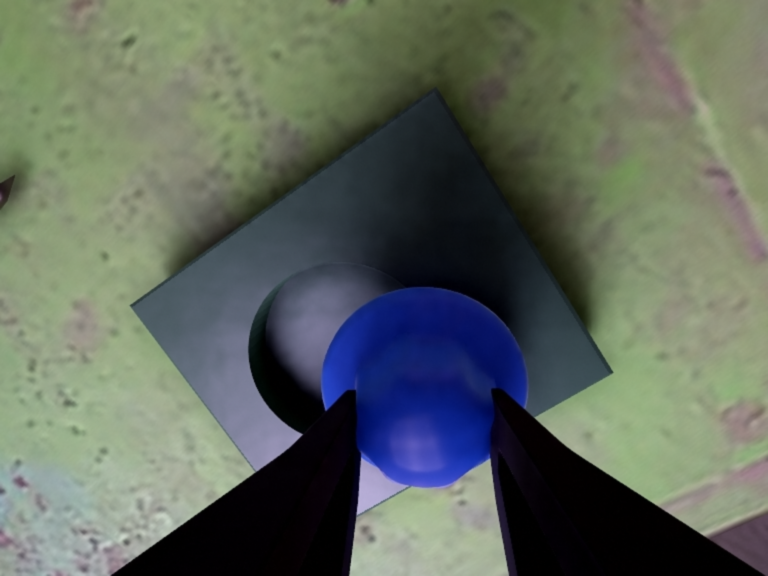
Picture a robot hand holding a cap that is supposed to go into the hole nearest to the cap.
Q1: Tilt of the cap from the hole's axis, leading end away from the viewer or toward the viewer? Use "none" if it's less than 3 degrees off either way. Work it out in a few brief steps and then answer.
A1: If it were straight, the cap would be seen about 22° from end-on
It's seen about 27° from end-on
Its back end leans 27 - 22 = 5° away from the viewer, so its leading end points toward the viewer
Final answer: toward

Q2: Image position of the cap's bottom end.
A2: [422, 384]

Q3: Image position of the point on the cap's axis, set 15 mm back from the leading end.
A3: [423, 412]

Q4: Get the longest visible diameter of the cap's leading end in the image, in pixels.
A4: 203 px

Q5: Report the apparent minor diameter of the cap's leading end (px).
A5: 183 px

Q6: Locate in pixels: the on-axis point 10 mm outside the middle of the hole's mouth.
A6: [336, 367]

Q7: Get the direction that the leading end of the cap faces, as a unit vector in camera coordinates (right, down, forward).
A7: [0.08, -0.25, 0.96]

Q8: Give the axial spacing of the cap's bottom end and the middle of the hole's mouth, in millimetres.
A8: 15.7 mm

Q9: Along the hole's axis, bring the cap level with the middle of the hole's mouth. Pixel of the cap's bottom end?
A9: [421, 364]

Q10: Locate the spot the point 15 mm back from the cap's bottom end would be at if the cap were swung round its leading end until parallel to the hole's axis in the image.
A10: [424, 408]

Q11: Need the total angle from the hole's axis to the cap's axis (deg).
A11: 5 degrees
